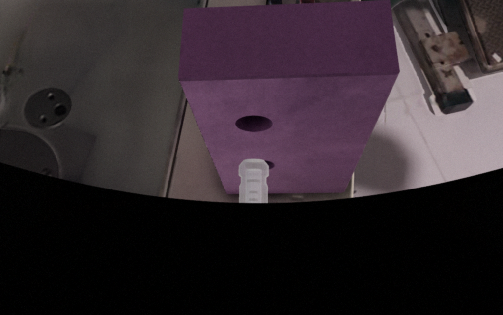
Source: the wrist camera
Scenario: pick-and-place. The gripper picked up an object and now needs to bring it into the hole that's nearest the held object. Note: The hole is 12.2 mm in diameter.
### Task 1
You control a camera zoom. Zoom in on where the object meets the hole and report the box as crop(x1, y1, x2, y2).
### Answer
crop(190, 110, 310, 230)
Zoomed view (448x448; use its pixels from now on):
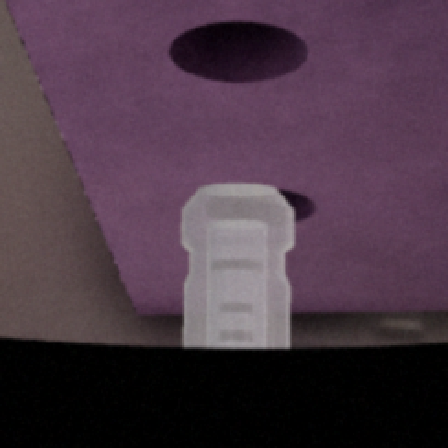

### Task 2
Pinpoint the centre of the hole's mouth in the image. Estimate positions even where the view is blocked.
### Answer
(238, 53)

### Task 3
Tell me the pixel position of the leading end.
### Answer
(238, 190)

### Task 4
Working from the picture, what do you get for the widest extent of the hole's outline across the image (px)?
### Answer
139

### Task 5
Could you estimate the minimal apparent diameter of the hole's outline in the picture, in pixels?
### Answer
61

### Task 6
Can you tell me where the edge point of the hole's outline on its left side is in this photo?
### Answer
(168, 52)

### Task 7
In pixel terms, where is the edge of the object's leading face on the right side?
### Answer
(291, 190)

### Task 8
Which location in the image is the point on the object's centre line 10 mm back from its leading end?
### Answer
(237, 302)

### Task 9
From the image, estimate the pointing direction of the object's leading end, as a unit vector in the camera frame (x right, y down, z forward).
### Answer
[0.01, -0.98, 0.18]

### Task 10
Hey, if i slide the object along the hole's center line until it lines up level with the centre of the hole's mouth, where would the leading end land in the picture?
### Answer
(238, 83)

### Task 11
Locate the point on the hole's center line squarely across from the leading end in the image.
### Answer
(237, 163)

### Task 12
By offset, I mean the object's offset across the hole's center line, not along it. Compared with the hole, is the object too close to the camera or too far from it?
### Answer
Too far

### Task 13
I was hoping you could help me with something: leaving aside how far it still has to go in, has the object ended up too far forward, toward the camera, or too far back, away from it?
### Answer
back

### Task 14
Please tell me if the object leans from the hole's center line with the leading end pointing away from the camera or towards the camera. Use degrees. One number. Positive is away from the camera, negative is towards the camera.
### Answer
-11.0

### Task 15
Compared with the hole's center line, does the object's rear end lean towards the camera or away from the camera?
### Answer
away

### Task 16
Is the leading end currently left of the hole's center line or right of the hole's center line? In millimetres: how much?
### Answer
0.0 mm
